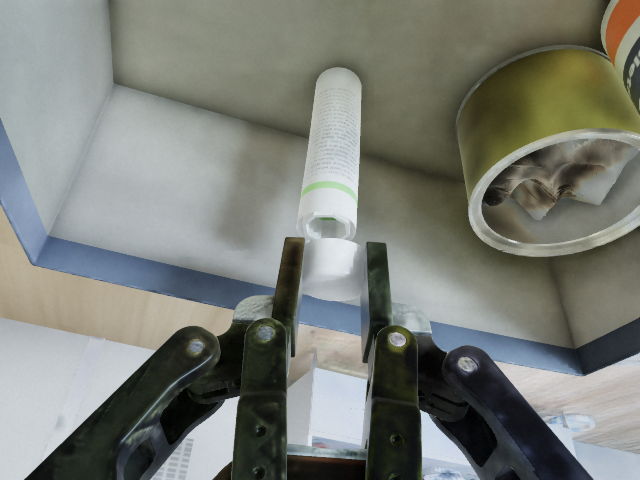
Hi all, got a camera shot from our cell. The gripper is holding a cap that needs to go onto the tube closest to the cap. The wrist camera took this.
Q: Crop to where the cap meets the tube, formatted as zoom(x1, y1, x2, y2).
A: zoom(250, 170, 410, 330)
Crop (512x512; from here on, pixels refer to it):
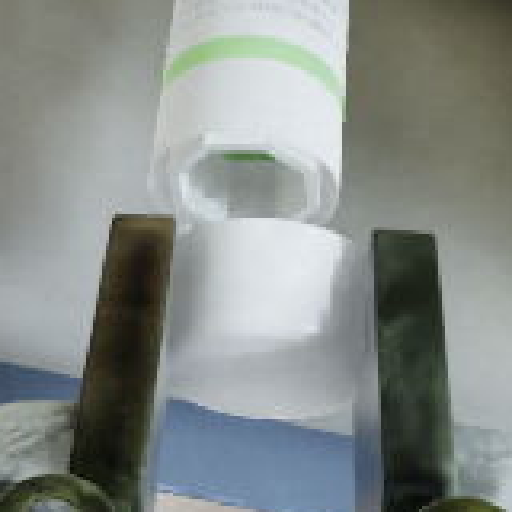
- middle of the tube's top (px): (243, 191)
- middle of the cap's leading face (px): (269, 270)
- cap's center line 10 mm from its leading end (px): (263, 347)
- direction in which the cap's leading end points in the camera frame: [0.08, -0.85, 0.52]
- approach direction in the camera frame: [0.07, -0.80, 0.60]
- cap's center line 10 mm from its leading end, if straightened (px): (264, 343)
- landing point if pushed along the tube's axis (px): (275, 170)
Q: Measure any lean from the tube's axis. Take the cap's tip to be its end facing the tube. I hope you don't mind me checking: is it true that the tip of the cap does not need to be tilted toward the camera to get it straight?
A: Yes
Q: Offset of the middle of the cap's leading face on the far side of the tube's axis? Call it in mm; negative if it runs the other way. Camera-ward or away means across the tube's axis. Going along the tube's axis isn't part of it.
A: -5
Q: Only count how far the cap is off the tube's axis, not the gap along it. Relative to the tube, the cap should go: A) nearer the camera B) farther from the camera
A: B
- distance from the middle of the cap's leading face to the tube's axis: 6 mm
